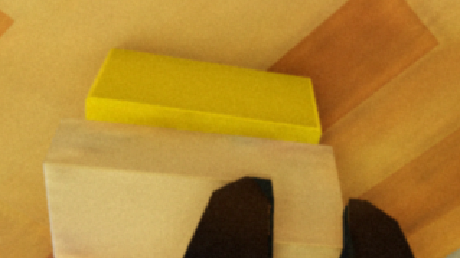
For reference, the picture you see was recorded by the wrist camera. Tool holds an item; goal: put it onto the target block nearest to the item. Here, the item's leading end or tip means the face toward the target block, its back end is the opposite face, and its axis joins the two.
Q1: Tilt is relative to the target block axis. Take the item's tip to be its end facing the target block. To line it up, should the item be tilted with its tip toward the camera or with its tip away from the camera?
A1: Tilt it 5° with its tip away from the camera.

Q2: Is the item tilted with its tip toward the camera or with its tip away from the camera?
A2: It's tilted 5° with its tip toward the camera.

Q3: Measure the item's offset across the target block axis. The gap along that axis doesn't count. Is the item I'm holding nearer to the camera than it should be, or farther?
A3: It's nearer than it should be.
